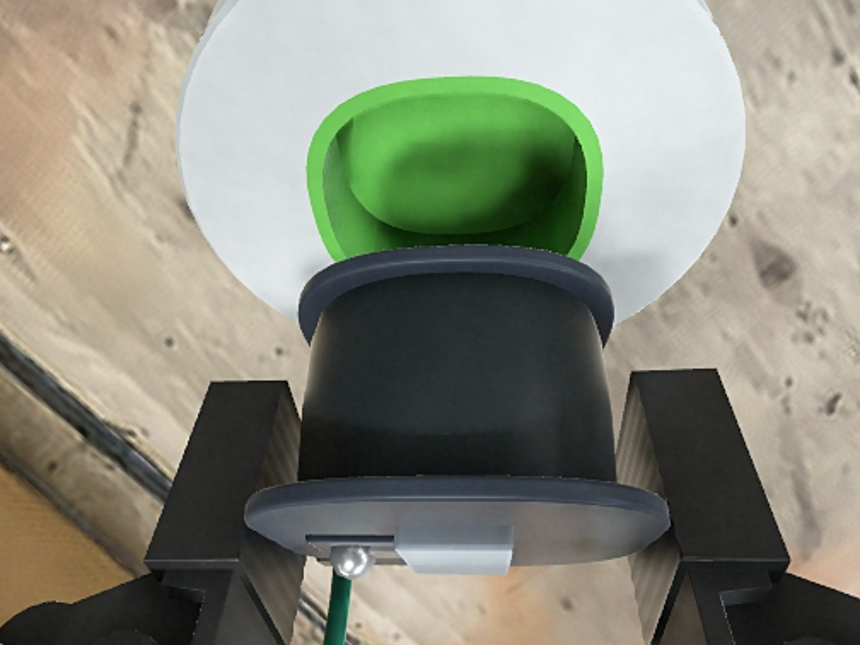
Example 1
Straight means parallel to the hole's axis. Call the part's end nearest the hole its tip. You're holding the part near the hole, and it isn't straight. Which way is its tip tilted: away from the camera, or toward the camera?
toward
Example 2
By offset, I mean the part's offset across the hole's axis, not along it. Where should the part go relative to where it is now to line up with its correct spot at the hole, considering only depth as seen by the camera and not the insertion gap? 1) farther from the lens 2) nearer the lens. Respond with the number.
1
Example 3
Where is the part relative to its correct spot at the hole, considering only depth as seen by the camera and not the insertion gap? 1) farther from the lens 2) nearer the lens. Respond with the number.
2
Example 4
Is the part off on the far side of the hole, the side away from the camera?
No
